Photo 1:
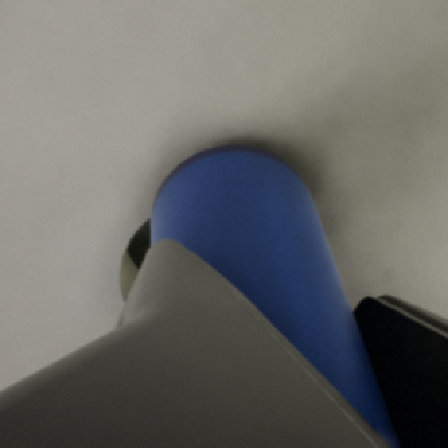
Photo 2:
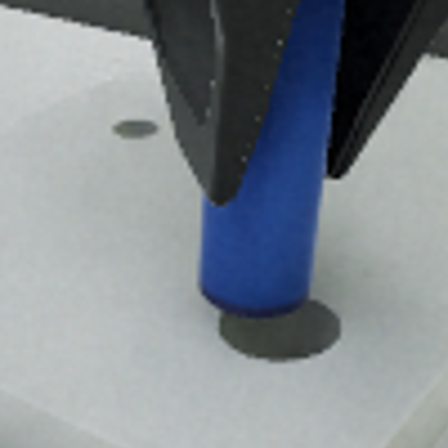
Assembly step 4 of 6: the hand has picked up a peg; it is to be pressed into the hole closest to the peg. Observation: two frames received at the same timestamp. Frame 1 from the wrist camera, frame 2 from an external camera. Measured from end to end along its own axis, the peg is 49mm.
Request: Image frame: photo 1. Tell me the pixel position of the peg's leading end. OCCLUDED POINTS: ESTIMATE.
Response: (233,218)
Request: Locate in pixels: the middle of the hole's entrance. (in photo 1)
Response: (205,276)
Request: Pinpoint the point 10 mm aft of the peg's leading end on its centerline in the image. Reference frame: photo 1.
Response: (241,266)
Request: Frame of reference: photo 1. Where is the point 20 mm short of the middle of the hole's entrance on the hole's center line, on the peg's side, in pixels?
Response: (218,373)
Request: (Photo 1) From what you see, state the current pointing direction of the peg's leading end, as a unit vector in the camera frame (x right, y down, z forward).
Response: [-0.19, -0.40, 0.90]
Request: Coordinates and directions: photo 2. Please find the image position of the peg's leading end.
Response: (254,287)
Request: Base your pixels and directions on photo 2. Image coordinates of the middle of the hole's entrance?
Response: (279,325)
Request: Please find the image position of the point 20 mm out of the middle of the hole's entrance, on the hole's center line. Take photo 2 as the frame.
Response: (282,195)
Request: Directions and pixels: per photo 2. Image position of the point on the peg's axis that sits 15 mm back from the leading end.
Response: (261,196)
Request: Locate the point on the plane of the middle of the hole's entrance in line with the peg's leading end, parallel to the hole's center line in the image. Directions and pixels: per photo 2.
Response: (254,299)
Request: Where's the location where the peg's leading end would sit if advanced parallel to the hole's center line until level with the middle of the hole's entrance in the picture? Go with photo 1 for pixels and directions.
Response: (231,211)
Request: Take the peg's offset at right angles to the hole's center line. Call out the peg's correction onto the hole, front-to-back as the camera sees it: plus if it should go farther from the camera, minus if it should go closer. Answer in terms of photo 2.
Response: -6.6 mm
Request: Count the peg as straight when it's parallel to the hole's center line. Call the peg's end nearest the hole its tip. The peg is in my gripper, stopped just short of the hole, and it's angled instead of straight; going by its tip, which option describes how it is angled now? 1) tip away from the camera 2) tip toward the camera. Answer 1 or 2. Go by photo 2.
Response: 1
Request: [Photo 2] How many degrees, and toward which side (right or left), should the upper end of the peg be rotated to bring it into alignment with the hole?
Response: 3° to the left
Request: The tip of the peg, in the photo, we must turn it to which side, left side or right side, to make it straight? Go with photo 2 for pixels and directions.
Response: right
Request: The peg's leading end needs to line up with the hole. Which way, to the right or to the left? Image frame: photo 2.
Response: Right
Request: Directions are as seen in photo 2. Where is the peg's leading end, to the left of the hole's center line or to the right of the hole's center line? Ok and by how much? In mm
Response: 3.6 mm left
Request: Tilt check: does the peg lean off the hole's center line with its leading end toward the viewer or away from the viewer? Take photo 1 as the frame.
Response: Toward
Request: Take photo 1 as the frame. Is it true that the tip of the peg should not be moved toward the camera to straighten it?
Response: Yes
